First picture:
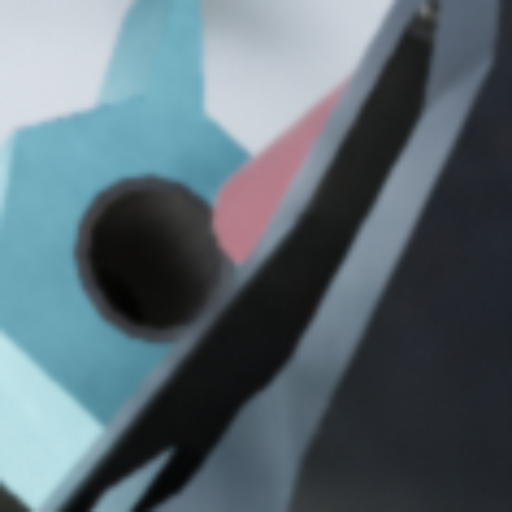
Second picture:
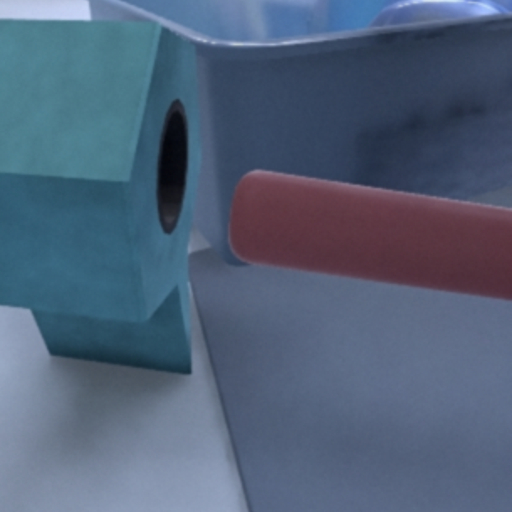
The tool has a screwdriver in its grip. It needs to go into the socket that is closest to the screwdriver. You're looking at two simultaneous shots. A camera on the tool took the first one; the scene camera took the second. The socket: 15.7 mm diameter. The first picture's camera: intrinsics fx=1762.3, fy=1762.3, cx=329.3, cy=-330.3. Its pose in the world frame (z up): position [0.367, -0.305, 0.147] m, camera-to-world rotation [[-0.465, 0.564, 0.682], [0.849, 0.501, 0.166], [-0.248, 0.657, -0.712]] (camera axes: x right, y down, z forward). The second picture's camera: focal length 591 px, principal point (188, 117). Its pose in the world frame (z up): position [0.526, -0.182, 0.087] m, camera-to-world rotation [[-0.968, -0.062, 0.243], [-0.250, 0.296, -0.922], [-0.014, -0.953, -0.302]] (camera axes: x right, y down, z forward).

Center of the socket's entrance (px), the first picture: (155, 257)
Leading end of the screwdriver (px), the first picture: (252, 230)
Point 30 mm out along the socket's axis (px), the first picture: (264, 151)
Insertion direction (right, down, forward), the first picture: [-0.43, 0.58, 0.69]
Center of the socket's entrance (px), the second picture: (174, 166)
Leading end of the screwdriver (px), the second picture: (233, 213)
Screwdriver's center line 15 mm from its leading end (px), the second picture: (353, 232)
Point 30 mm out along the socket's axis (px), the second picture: (398, 181)
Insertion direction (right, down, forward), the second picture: [-0.98, -0.05, 0.21]
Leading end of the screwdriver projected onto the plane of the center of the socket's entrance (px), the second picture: (162, 207)
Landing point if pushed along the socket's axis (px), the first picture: (219, 260)
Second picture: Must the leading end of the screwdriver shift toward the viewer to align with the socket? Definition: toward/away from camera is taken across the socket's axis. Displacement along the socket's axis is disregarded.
No
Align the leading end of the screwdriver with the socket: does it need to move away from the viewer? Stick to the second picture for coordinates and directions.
Yes
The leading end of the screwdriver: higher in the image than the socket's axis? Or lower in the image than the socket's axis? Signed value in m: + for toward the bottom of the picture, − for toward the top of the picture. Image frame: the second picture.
0.0056
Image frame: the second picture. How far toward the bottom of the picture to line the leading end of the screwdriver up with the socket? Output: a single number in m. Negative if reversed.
-0.0056
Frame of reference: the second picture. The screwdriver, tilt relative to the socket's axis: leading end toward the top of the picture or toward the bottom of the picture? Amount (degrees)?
4 degrees up
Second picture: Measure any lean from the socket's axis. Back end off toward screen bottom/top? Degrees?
Toward screen bottom, 4°
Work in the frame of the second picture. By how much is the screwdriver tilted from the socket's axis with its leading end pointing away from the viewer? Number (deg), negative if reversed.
1
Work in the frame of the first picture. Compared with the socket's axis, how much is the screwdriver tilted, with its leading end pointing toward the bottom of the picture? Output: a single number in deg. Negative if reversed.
3
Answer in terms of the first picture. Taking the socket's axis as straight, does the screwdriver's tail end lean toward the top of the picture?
Yes
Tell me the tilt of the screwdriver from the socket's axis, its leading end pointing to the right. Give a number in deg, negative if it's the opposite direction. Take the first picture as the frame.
-3
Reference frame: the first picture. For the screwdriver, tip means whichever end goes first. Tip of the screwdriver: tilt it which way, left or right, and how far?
3° to the right
